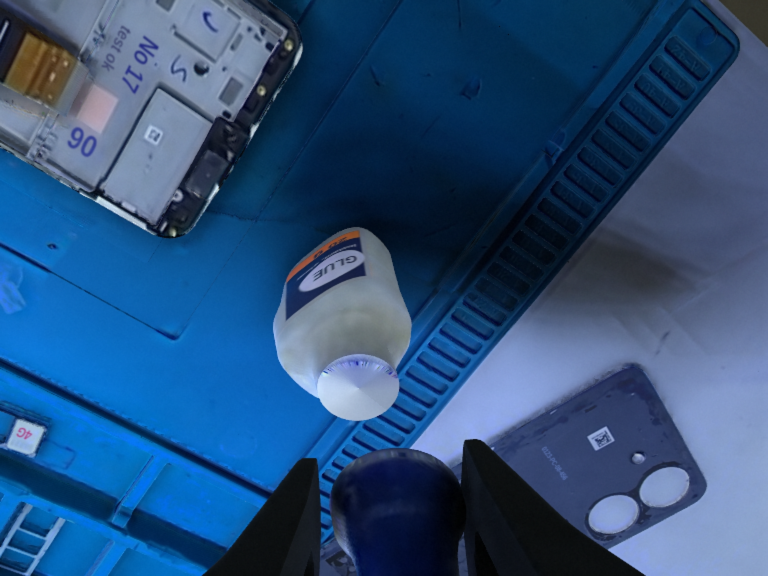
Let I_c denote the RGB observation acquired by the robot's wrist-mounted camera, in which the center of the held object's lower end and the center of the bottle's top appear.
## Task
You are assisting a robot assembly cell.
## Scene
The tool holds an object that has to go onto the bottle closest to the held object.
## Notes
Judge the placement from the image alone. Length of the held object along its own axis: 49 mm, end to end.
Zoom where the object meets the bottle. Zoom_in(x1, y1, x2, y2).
zoom_in(170, 216, 530, 576)
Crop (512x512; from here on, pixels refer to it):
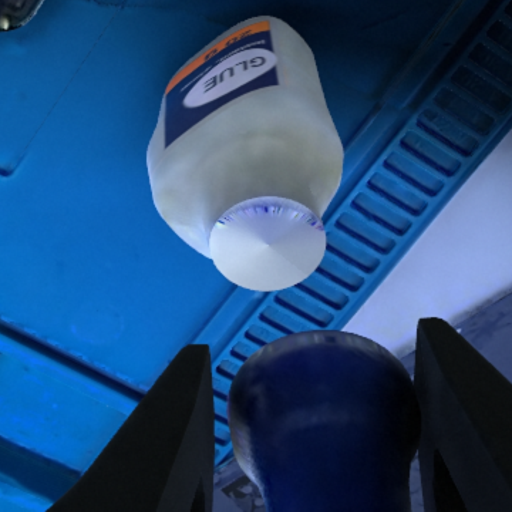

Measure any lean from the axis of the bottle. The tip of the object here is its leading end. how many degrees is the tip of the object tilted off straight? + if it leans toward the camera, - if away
-3°

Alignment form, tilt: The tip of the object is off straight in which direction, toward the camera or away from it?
The tip is off straight by 3° away from the camera.

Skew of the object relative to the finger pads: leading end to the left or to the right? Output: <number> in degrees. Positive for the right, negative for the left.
-3

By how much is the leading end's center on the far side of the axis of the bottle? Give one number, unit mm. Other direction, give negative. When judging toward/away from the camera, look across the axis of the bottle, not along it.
2.9

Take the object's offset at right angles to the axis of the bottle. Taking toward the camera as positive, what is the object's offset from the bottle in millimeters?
-2.9 mm

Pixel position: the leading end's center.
[320, 402]

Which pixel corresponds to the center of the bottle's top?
[267, 245]

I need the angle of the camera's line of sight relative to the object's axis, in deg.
37°

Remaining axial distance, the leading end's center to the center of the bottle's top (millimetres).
32.7 mm

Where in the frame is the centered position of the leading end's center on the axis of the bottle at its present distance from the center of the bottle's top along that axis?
[280, 388]

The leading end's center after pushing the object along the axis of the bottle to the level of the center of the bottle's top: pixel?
[299, 258]
